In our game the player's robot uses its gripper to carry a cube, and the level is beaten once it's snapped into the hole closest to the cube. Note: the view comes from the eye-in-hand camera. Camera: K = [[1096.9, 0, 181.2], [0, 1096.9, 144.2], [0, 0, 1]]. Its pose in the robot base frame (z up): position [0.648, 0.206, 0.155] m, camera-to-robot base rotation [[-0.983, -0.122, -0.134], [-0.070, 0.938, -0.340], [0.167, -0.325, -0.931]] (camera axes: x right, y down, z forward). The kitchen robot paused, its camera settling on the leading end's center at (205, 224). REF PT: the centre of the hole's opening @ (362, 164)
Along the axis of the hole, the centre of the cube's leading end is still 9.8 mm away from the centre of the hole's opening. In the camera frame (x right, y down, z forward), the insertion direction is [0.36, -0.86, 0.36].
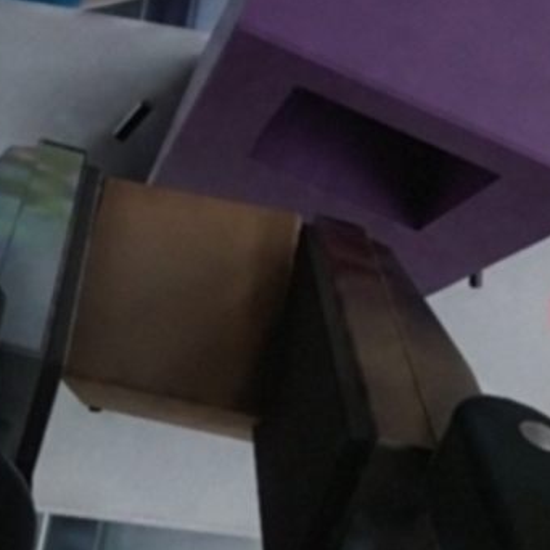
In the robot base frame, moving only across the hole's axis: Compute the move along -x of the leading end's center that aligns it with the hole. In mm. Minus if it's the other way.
11.4
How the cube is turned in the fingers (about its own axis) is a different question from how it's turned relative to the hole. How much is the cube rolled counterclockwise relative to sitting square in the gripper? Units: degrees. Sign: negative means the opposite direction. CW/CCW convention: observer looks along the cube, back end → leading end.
14
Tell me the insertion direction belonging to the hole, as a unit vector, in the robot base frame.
[-0.30, -0.95, 0.00]
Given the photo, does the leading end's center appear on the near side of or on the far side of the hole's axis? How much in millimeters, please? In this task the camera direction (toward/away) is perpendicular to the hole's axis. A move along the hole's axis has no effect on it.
Far side, 6.2 mm
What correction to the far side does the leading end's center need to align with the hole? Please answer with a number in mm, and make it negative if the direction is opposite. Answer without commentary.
-6.2
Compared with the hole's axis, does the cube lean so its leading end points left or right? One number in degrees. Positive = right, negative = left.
-9
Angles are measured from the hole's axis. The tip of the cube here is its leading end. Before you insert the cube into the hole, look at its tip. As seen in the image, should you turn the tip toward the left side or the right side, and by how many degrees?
The right side, 9 degrees
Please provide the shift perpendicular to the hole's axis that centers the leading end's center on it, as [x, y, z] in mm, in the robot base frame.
[-11.4, 3.6, 7.9]
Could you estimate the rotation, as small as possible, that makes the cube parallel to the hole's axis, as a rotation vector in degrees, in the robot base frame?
[0, 0, -9]
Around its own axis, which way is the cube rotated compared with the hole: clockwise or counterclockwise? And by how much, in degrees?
Counterclockwise, 14 degrees
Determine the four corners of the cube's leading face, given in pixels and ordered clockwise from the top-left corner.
(102, 173), (302, 212), (294, 268), (124, 234)
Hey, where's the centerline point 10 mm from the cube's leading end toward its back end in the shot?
(184, 317)
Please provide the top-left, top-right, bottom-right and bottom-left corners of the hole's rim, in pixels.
(296, 84), (503, 176), (417, 231), (243, 155)
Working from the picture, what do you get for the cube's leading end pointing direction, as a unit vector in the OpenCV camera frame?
[0.22, -0.91, 0.36]
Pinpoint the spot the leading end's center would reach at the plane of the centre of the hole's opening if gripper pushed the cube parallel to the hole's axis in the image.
(237, 143)
